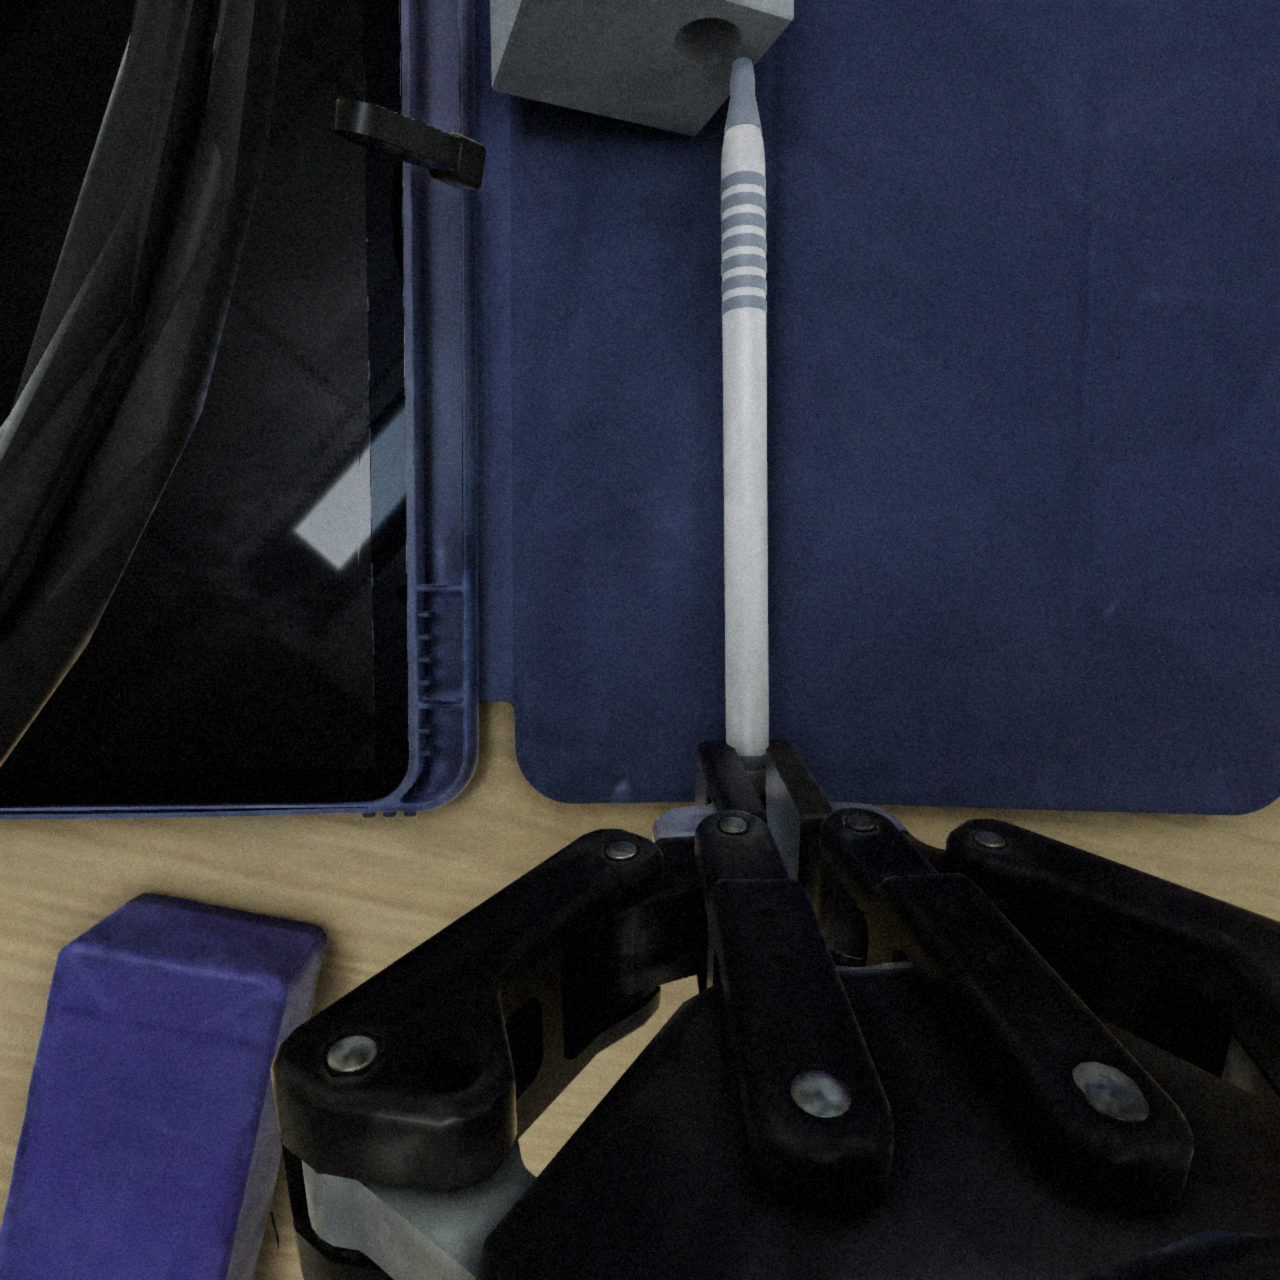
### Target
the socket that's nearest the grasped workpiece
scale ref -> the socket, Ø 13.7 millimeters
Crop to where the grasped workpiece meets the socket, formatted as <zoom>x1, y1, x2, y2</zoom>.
<zoom>650, 0, 870, 220</zoom>
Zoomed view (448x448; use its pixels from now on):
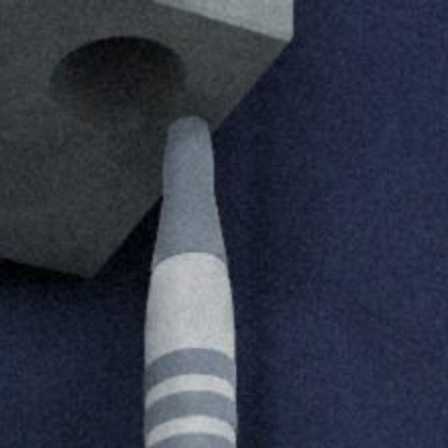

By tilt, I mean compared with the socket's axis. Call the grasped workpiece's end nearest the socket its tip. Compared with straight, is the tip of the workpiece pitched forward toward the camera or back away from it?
The tip is pitched back away from the camera.

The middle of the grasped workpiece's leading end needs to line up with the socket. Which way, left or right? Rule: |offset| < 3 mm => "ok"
Left

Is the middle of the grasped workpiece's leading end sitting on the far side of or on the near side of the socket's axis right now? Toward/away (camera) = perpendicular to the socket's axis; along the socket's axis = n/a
Far side

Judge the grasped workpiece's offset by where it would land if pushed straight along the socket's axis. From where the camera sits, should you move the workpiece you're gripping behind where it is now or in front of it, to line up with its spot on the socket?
In front
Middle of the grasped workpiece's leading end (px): (187, 123)
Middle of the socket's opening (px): (117, 86)
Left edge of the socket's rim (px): (47, 92)
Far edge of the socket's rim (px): (119, 133)
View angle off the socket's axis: 57.1°
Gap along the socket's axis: 2.0 mm
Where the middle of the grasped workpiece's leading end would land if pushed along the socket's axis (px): (187, 102)
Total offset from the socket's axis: 7.5 mm
